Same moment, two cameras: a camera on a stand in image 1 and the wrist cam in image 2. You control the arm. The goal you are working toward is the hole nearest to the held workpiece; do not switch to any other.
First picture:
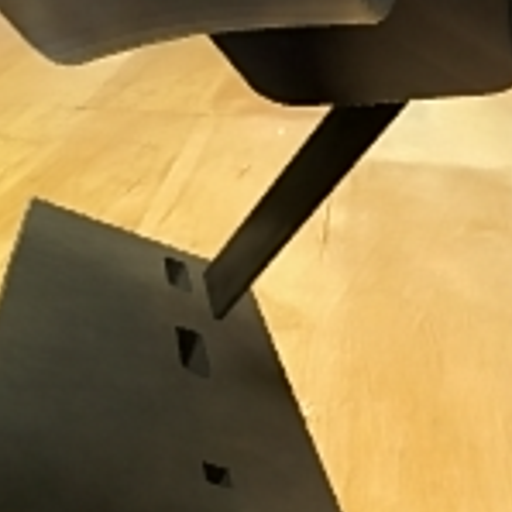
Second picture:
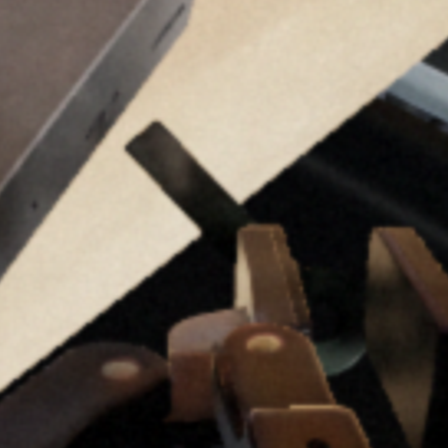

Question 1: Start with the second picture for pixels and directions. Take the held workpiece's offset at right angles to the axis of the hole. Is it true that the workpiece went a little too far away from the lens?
No

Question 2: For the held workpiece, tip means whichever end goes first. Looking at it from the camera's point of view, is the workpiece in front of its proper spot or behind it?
front

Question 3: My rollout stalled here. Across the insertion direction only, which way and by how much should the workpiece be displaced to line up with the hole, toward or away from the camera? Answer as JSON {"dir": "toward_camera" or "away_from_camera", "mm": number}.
{"dir": "away_from_camera", "mm": 1.1}

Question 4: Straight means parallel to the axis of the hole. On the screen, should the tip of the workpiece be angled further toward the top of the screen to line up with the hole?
No

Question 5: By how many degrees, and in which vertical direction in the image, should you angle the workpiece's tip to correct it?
14° down
